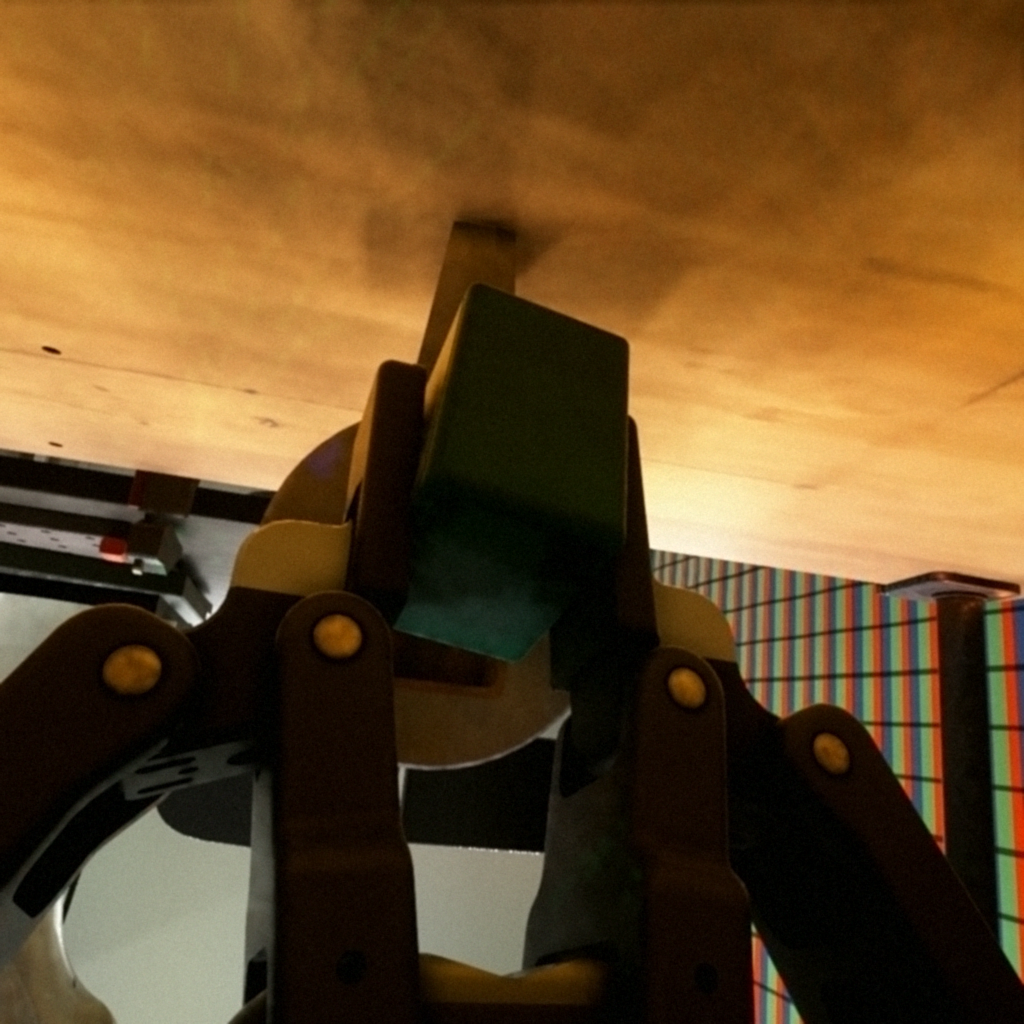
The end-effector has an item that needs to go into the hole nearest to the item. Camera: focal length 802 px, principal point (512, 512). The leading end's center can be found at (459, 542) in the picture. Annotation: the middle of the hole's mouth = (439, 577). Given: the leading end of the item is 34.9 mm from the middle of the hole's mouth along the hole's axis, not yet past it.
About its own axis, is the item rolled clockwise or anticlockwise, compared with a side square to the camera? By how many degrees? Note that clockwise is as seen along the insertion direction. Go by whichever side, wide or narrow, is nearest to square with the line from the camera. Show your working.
Across its leading end, its midline runs from (384, 518) to (531, 564)
Square to the camera, that would run from (392, 502) to (526, 581)
So it's rolled about 16° anticlockwise
=> Anticlockwise, 16°

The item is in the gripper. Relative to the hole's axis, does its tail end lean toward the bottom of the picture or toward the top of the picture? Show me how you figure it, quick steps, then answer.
Leading end at (459, 542)
30 mm back along its center line: (527, 426)
If it were straight, that would be at (485, 493)
The difference has a component of 75.7 px toward the top of the picture
At about 7.2 px/mm, that's 75.7 / 7.2 = 10.5 mm
Its tail end leans asin(10.5 / 30) = 20° that way, so its leading end points toward the bottom of the picture
=> Up

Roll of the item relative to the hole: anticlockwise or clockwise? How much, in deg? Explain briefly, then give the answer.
Across its leading end, its midline runs from (384, 518) to (531, 564)
Matched to the hole, that would run from (383, 525) to (531, 557)
So it's rolled about 6° clockwise
=> Clockwise, 6°

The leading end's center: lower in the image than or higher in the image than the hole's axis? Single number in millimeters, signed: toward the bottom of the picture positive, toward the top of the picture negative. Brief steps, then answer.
Leading end at (459, 542), hole at (439, 577)
Gap along the axis ≈ 34.9 mm
Pushed straight in, it lands at (441, 577)
Its miss has a component of 0.8 px toward the top of the picture
Scale that way ≈ 4.81 px/mm
Offset = 0.8 / 4.81 = 0.2 mm
=> -0.2

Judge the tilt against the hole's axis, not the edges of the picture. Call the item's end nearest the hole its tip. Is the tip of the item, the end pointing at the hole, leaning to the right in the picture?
No

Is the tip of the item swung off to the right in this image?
No.

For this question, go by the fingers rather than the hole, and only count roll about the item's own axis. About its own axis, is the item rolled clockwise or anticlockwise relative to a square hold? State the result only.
Clockwise

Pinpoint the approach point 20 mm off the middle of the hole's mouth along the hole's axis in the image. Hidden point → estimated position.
(449, 559)

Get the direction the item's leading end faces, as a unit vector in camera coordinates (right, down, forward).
[-0.36, 0.55, 0.75]
